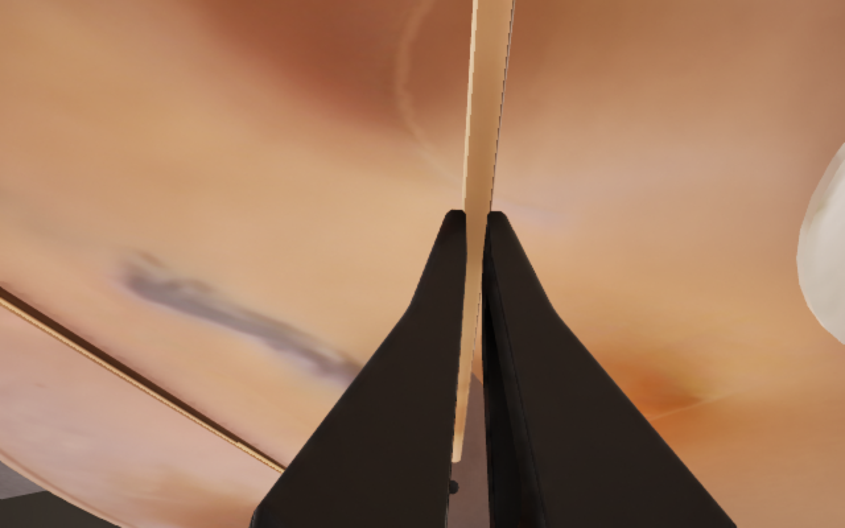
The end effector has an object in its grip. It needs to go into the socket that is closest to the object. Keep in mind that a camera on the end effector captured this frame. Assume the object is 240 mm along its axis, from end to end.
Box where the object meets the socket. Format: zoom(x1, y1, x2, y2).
zoom(370, 388, 510, 528)
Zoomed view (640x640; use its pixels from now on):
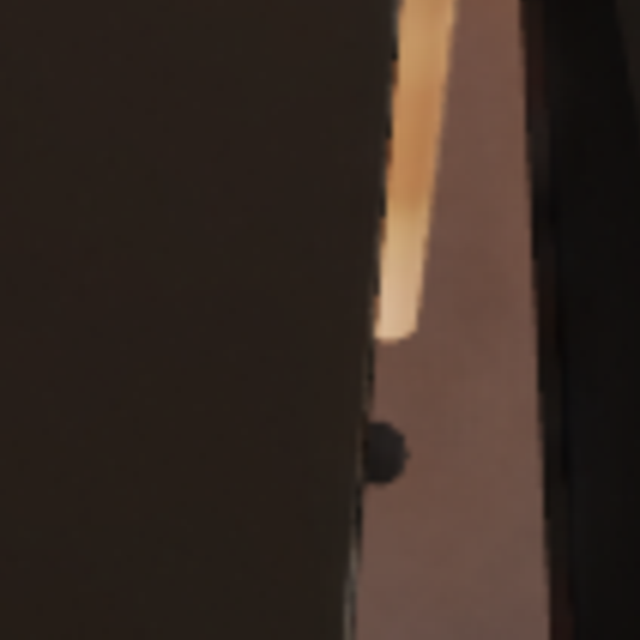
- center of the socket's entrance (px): (374, 452)
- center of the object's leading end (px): (391, 312)
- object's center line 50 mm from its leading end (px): (417, 4)
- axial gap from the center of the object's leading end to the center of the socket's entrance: 25 mm
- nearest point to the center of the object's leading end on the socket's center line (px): (390, 317)
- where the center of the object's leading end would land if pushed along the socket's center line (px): (375, 448)
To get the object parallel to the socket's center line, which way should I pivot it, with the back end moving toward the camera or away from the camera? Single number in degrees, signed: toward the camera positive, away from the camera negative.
-3
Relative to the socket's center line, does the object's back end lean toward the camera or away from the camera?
toward
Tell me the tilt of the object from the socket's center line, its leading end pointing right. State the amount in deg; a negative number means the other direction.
1
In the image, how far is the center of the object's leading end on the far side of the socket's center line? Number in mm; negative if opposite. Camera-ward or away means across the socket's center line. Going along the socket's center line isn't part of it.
0
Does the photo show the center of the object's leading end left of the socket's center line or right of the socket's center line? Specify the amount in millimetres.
0 mm
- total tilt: 3°
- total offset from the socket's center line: 0 mm
